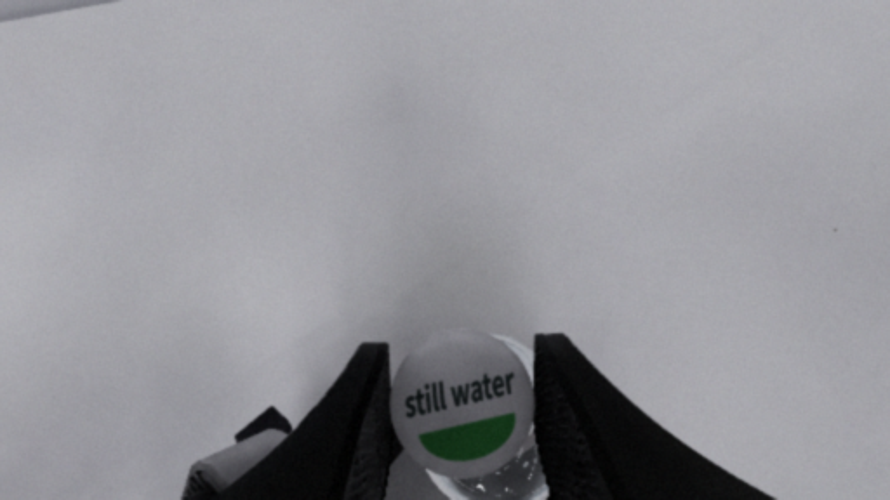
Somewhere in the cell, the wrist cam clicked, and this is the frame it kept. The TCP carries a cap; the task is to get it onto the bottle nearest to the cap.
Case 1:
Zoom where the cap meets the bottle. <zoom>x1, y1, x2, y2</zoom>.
<zoom>300, 190, 610, 500</zoom>
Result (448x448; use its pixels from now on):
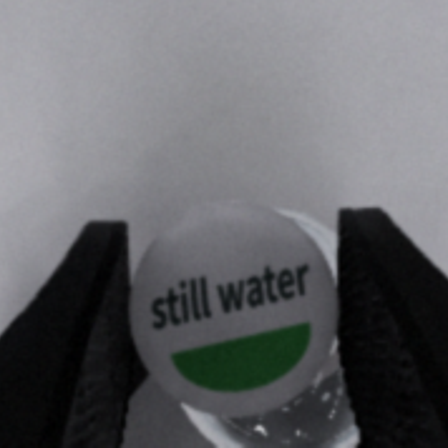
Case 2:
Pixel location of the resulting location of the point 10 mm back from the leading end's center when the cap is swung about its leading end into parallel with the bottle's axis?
[227, 287]
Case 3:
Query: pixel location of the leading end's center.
[231, 299]
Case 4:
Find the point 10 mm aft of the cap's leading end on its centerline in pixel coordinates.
[233, 306]
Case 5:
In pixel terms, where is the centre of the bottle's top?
[274, 280]
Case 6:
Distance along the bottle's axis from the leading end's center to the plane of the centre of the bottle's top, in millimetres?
Unclear when looking along the axis: probably 0 to 12 mm. A look from the side would help.
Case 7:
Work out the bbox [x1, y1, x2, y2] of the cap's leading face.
[133, 200, 330, 402]
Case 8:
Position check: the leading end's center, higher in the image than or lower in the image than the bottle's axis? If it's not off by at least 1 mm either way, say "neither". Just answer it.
Lower
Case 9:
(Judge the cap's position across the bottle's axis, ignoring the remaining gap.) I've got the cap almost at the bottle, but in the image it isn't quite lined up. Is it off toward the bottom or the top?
bottom
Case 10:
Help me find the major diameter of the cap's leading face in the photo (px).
201 px
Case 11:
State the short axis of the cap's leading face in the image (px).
195 px
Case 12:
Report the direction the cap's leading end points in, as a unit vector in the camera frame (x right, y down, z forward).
[0.00, 0.16, 0.99]
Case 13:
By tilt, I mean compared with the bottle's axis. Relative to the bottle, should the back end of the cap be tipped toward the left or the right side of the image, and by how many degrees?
Toward the left side, 5.4 degrees
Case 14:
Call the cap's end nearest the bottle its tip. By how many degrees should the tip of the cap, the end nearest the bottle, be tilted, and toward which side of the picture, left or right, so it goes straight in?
5.4° to the right
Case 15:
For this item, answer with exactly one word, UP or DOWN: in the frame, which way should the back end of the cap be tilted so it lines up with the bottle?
UP
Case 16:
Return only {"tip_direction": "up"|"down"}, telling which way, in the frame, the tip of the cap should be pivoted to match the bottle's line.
{"tip_direction": "down"}
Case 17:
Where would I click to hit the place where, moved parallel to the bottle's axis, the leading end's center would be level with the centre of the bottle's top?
[234, 305]
